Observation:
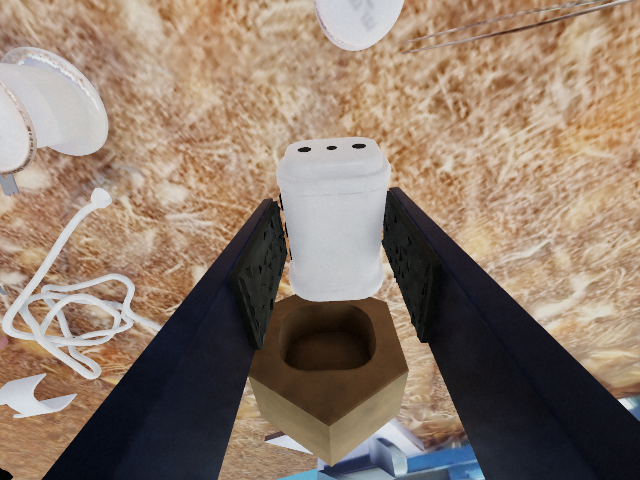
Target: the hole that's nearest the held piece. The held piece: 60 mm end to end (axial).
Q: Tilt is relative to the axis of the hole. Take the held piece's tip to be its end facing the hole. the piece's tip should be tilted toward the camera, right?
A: yes
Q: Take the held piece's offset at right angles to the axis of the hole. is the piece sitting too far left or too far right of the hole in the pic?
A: too far right
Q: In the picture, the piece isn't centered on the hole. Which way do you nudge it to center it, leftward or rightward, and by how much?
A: Leftward, 5.3 mm
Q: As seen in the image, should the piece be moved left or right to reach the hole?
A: Left
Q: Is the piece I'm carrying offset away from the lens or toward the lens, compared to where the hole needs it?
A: It's offset away from the lens.
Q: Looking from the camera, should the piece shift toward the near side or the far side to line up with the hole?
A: Near side
